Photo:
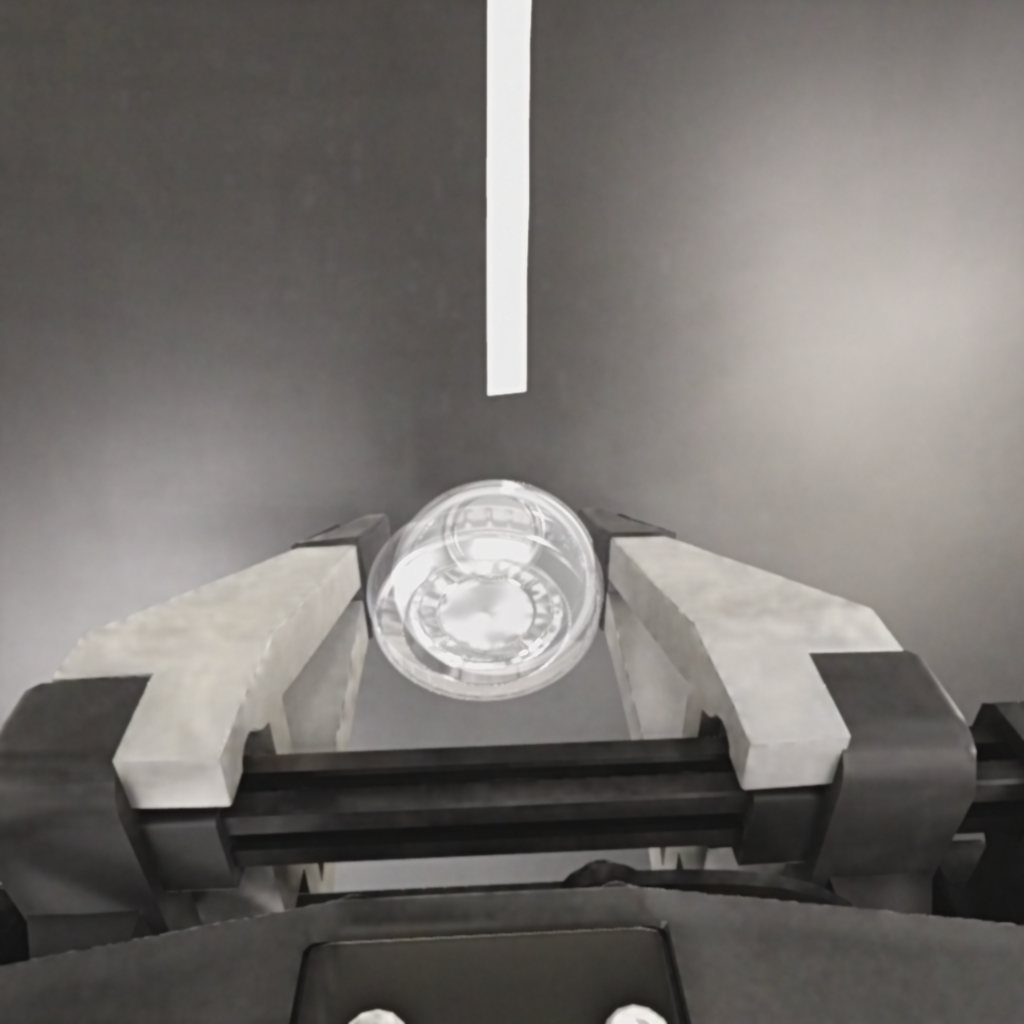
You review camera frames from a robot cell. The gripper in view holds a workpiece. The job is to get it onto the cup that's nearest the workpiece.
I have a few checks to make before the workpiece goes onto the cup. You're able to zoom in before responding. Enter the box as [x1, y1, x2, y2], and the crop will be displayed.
[360, 400, 820, 860]
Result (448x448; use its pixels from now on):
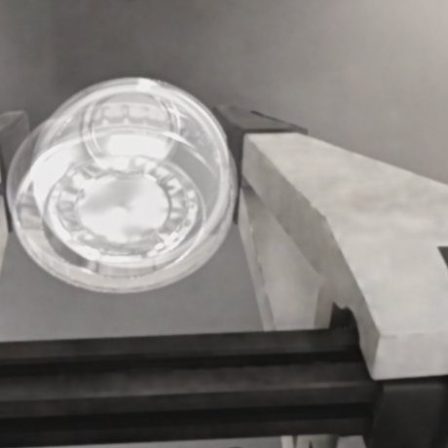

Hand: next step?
Tilt the workpiece's back end 17 degrees nearer to the camera, pivoting on its leading end. Shift the workpiece 2.1 mm to the right. Then push it straight on.
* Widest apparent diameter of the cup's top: 205 px
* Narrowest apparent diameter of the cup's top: 190 px
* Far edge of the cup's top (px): x=133, y=270
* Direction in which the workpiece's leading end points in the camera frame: [-0.05, -0.54, 0.84]
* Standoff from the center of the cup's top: 6.9 mm
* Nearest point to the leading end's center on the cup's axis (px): x=133, y=191
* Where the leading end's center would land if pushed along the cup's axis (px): x=123, y=180
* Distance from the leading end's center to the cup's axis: 2.1 mm
